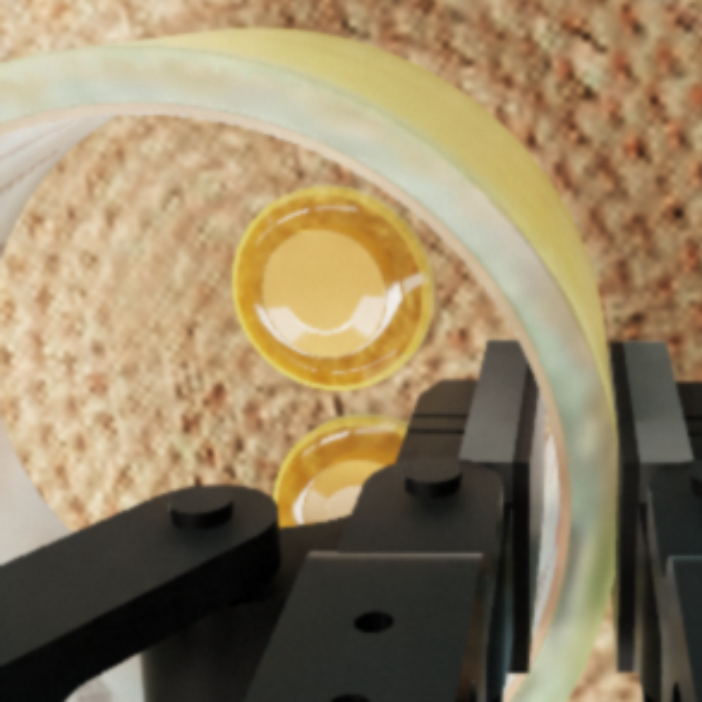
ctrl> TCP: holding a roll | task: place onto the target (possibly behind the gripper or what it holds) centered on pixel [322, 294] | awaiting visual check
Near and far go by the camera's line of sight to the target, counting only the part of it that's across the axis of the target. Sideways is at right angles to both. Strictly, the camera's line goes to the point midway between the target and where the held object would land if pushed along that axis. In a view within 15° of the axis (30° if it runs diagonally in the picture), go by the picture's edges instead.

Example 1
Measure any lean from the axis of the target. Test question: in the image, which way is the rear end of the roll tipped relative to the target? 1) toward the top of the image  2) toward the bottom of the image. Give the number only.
2

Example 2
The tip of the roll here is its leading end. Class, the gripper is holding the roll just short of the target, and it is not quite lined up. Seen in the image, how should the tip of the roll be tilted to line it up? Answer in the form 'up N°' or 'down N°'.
down 7°

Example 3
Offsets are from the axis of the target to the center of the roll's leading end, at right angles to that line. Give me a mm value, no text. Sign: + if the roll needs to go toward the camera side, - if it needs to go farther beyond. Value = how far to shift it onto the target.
5.6

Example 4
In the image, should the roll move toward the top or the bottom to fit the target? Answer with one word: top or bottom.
top

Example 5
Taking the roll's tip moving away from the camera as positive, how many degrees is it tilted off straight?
9°

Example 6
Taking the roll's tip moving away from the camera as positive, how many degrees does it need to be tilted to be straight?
-9°
